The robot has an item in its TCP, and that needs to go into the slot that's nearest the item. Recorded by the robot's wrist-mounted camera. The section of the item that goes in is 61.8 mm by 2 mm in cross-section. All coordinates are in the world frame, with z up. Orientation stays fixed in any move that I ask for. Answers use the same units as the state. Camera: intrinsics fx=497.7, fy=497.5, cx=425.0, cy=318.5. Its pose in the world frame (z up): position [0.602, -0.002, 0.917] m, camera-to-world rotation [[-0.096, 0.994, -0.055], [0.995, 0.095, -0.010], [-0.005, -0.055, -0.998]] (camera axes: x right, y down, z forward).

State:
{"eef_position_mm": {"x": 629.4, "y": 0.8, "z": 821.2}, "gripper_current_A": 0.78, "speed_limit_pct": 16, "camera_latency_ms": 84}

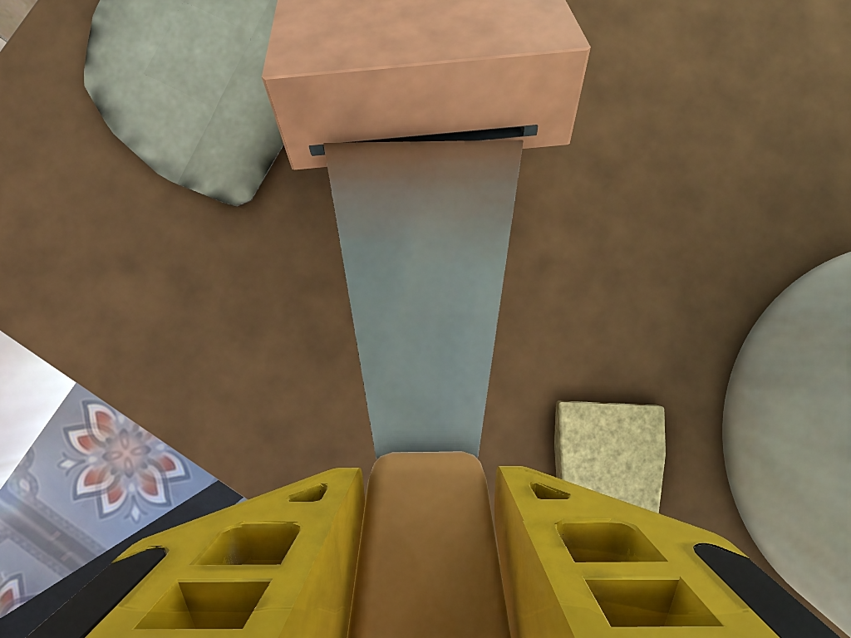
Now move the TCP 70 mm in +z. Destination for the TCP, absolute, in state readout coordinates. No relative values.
{"x": 629.4, "y": 0.8, "z": 891.2}
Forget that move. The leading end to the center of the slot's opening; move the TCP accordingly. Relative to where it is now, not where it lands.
{"x": -1.5, "y": 0.0, "z": -1.5}
